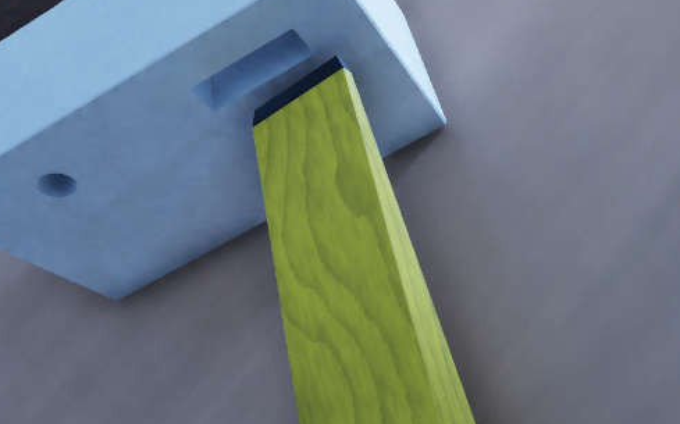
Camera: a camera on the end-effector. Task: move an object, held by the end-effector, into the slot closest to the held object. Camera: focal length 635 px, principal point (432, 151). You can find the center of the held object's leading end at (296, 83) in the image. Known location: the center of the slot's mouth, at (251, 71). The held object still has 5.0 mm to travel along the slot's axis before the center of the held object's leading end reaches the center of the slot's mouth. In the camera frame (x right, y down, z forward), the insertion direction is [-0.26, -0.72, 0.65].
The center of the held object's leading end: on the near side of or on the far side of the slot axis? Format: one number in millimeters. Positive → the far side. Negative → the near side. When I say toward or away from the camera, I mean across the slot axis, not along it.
0.7

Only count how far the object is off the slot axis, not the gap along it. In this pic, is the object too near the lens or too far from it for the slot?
Too far

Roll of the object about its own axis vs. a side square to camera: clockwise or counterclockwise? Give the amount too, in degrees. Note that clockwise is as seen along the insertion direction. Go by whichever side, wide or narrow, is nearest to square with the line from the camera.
Counterclockwise, 32 degrees

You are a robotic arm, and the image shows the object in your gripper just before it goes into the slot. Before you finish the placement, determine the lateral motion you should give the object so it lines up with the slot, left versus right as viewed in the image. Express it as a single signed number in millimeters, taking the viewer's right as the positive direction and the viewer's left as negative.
-9.1 mm

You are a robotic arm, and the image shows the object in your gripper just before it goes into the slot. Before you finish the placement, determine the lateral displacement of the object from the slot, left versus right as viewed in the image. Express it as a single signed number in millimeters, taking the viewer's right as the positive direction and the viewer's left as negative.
+9.1 mm

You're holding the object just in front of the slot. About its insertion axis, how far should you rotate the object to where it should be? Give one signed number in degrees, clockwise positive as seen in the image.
+8°

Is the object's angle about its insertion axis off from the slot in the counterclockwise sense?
Yes.

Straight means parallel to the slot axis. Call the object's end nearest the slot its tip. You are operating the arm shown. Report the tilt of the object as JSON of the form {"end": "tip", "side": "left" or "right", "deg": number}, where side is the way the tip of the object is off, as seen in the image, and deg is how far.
{"end": "tip", "side": "left", "deg": 4}

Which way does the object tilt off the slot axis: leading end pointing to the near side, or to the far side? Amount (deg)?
Near side, 11 degrees

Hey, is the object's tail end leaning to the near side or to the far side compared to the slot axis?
Far side

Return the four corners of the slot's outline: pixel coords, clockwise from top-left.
(187, 90), (292, 28), (314, 53), (213, 112)

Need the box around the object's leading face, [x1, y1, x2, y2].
[252, 53, 341, 112]

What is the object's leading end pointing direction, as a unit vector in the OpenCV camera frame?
[-0.30, -0.82, 0.48]

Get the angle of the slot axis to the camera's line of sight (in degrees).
39 degrees

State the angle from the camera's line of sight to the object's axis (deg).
52 degrees

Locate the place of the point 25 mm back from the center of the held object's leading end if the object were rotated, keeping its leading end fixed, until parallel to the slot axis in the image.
(311, 166)

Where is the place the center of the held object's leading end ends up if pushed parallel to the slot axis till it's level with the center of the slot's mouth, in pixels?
(293, 69)
